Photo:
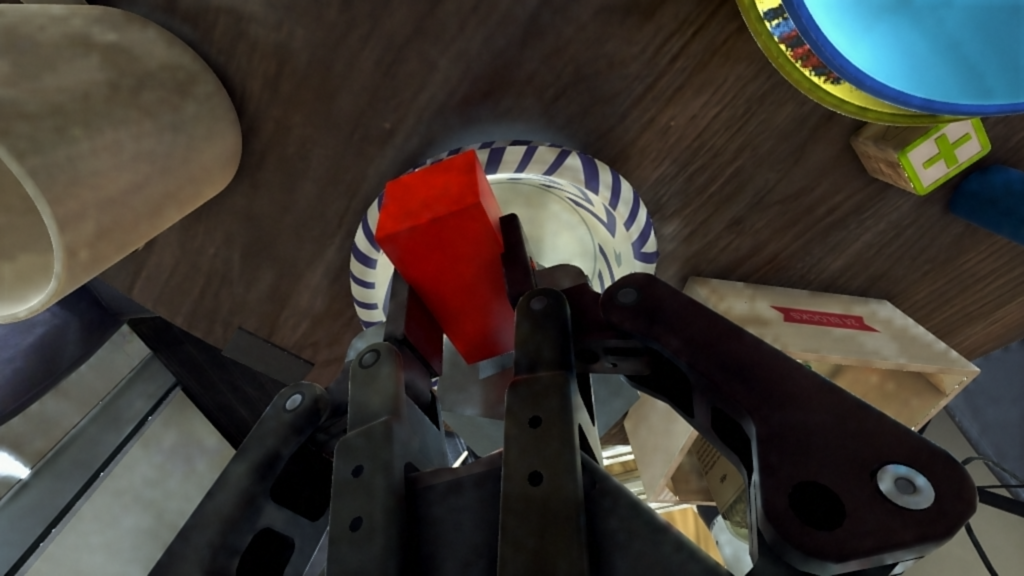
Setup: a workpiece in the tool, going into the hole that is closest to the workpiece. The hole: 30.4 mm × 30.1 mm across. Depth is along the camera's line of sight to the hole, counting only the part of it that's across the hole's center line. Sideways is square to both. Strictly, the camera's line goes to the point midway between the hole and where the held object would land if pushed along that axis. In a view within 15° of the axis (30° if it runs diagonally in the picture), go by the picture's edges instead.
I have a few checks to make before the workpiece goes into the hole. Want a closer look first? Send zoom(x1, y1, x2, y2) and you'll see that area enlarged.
zoom(320, 110, 680, 470)
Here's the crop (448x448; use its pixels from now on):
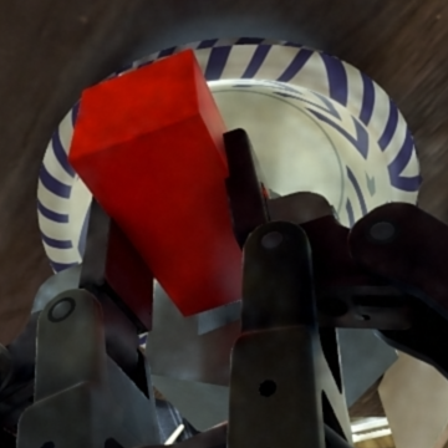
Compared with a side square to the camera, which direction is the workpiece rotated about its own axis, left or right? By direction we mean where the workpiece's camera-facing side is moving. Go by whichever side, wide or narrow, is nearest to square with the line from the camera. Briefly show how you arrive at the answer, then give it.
Across its leading end, its midline runs from (181, 280) to (274, 250)
Square to the camera, that would run from (184, 290) to (270, 240)
So it's rolled about 17° left
So: left
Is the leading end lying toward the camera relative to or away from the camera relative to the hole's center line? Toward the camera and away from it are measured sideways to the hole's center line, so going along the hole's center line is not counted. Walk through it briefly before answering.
Leading end at (227, 265), hole at (240, 283)
Gap along the axis ≈ 9.4 mm
Pushed straight in, it lands at (242, 286)
Its miss has a component of 3.4 px toward the camera
Scale that way ≈ 1.91 px/mm
Offset = 3.4 / 1.91 = 1.8 mm
So: toward
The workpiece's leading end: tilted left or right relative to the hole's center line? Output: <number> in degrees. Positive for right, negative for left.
-4
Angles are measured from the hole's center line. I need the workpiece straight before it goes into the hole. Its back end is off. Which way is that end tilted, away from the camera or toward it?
Toward the camera.
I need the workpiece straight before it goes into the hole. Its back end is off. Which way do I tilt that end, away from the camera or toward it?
Away from the camera.
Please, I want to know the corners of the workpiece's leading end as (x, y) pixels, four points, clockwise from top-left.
(180, 245), (267, 216), (282, 289), (182, 319)
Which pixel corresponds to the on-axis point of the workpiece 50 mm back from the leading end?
(153, 135)
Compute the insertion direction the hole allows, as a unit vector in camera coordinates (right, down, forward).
[0.47, 0.73, 0.50]
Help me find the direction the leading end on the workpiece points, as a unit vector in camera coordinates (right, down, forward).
[0.33, 0.67, 0.67]
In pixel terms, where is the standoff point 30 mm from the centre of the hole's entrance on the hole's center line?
(191, 211)
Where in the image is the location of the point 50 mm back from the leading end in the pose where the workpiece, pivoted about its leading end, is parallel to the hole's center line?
(131, 128)
